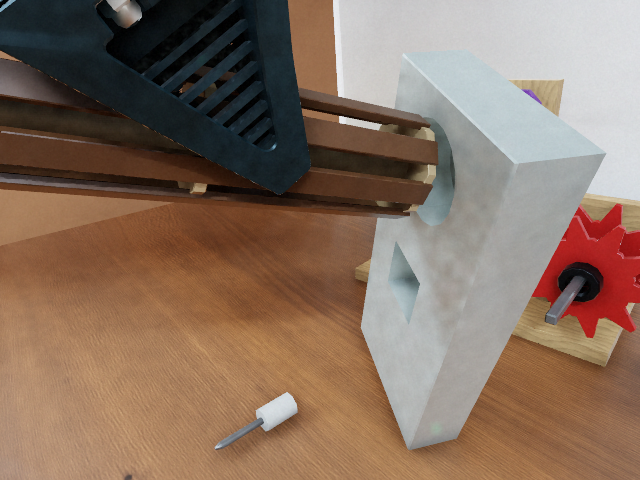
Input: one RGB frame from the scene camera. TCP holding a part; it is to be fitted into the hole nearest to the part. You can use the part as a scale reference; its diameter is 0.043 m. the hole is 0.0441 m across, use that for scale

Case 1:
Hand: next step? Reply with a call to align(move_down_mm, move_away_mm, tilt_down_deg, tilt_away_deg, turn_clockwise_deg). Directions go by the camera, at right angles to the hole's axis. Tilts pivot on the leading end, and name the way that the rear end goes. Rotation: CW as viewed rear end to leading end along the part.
align(3.6, -3.6, 11, 17, 0)
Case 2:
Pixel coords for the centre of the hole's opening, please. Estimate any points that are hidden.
(427, 172)
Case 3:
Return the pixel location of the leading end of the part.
(401, 166)
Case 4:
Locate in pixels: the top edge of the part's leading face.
(405, 113)
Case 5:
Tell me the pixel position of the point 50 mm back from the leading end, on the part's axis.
(293, 150)
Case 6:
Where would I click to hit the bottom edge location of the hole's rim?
(431, 226)
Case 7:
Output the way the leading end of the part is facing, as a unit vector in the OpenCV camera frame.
[0.87, 0.04, 0.49]
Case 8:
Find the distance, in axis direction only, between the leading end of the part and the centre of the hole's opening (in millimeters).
9.6 mm
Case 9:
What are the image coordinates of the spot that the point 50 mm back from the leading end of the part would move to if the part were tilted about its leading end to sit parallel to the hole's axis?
(283, 180)
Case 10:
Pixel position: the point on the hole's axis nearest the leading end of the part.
(405, 175)
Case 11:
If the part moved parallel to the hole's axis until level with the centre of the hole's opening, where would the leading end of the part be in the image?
(422, 164)
